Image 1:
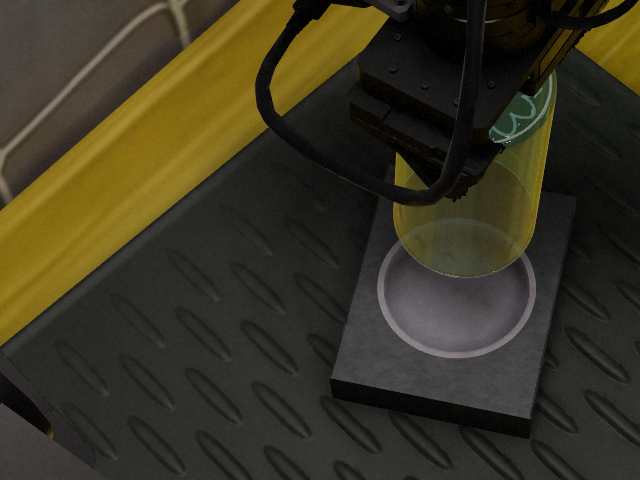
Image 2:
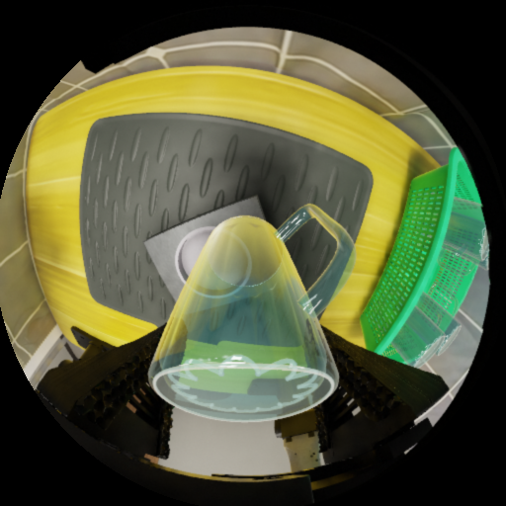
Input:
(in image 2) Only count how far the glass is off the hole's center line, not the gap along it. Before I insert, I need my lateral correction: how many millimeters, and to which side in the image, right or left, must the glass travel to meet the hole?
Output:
30 mm, left
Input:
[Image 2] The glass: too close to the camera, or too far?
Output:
Too close
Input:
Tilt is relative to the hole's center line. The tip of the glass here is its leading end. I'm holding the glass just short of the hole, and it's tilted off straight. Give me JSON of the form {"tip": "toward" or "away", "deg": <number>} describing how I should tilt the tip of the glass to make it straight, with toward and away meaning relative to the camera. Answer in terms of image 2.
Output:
{"tip": "away", "deg": 4}
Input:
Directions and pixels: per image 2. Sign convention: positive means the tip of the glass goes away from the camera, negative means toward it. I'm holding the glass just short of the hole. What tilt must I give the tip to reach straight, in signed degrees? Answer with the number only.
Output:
4
